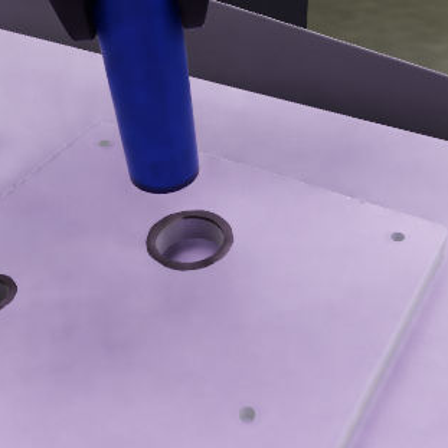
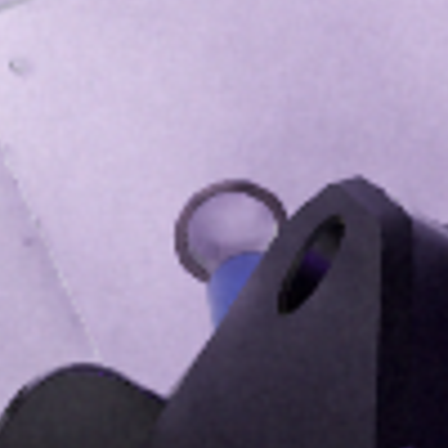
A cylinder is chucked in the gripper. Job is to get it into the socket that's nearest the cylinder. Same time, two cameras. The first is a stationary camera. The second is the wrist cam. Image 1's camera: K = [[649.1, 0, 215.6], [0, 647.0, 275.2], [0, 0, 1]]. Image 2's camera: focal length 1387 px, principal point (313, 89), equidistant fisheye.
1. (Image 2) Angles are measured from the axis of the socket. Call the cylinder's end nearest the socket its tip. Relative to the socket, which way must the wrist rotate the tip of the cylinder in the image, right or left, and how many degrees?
Right, 3 degrees
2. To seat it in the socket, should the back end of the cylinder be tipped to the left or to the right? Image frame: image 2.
left
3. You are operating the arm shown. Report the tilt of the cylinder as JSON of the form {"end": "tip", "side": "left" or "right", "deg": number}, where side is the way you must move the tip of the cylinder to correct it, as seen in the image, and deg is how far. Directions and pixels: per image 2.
{"end": "tip", "side": "right", "deg": 3}
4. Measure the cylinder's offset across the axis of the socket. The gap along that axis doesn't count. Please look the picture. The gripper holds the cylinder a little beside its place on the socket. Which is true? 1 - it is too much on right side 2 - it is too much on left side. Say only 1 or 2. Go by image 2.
1
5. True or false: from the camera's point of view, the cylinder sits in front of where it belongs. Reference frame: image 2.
False
